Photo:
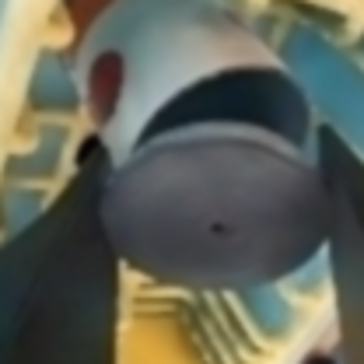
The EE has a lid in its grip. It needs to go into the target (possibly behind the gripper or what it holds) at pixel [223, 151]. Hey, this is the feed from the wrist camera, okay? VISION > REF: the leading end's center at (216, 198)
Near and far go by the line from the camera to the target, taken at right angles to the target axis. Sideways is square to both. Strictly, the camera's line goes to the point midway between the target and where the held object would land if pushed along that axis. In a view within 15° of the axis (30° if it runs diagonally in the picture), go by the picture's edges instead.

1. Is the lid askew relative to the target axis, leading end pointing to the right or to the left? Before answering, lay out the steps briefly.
Leading end at (216, 198)
10 mm back along its center line: (217, 236)
If it were straight, that would be at (238, 232)
The difference has a component of 19.6 px to the left
At about 5.21 px/mm, that's 19.6 / 5.21 = 3.8 mm
Its tail end leans asin(3.8 / 10) = 22° that way, so its leading end points to the right
=> Right
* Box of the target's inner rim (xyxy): [131, 67, 307, 223]
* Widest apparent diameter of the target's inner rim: 194 px
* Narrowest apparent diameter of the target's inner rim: 130 px
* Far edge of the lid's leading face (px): (251, 256)
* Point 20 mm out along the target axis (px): (267, 213)
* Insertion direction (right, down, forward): [-0.32, -0.62, 0.72]
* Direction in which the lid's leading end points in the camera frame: [0.09, -0.69, 0.72]
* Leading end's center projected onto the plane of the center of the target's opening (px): (193, 162)
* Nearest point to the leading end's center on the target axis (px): (248, 186)
